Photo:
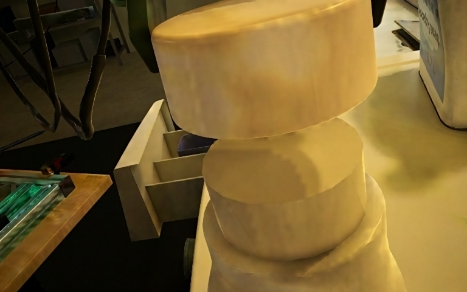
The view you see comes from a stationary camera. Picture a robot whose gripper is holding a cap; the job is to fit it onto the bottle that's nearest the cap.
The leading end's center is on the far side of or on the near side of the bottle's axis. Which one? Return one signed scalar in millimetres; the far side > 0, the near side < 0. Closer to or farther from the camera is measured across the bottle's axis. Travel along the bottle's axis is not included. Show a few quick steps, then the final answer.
Leading end at (271, 94), bottle at (279, 150)
Gap along the axis ≈ 23.8 mm
Pushed straight on, it lands at (282, 157)
Its miss has a component of 7.6 px to the near side
Scale that way ≈ 1.63 px/mm
Offset = 7.6 / 1.63 = 4.7 mm
Answer: -4.7

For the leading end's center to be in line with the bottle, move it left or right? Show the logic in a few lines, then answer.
Leading end at (271, 94), bottle at (279, 150)
Gap along the axis ≈ 23.8 mm
Pushed straight on, it lands at (282, 157)
Its miss has a component of 2.2 px right
Scale that way ≈ 2.95 px/mm
Offset = 2.2 / 2.95 = 0.7 mm
Answer: Left

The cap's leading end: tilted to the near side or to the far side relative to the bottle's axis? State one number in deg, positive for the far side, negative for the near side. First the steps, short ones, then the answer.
Leading end at (271, 94)
20 mm back along its center line: (259, 28)
If it were straight, that would be at (259, 30)
The difference has a component of 1.8 px to the far side
At about 1.04 px/mm, that's 1.8 / 1.04 = 1.7 mm
Its back end leans asin(1.7 / 20) = 5° that way, so its leading end points to the near side
Answer: -5

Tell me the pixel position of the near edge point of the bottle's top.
(288, 202)

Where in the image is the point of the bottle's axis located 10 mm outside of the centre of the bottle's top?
(274, 125)

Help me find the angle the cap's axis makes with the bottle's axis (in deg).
5 degrees

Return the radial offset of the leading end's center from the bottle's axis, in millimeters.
4.7 mm
